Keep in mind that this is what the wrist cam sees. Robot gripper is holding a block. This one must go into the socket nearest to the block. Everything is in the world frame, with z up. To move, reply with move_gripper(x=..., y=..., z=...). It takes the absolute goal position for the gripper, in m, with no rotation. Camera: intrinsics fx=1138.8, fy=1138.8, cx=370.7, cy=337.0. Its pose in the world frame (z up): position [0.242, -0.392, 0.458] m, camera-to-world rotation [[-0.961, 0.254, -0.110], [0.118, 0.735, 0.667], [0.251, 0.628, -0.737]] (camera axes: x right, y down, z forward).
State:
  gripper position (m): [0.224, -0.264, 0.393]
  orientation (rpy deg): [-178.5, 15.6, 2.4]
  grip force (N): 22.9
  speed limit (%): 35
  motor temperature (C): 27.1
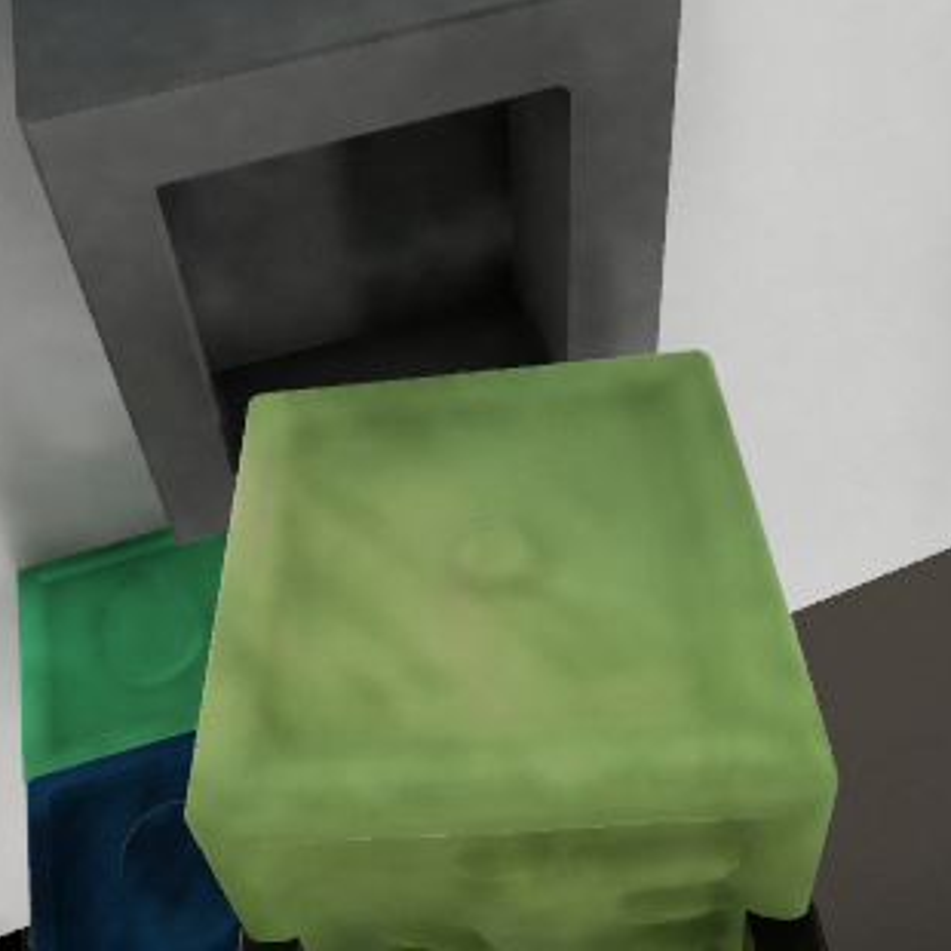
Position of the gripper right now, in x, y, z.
[0.224, -0.264, 0.393]
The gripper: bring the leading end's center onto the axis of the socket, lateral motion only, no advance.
move_gripper(x=0.229, y=-0.278, z=0.393)
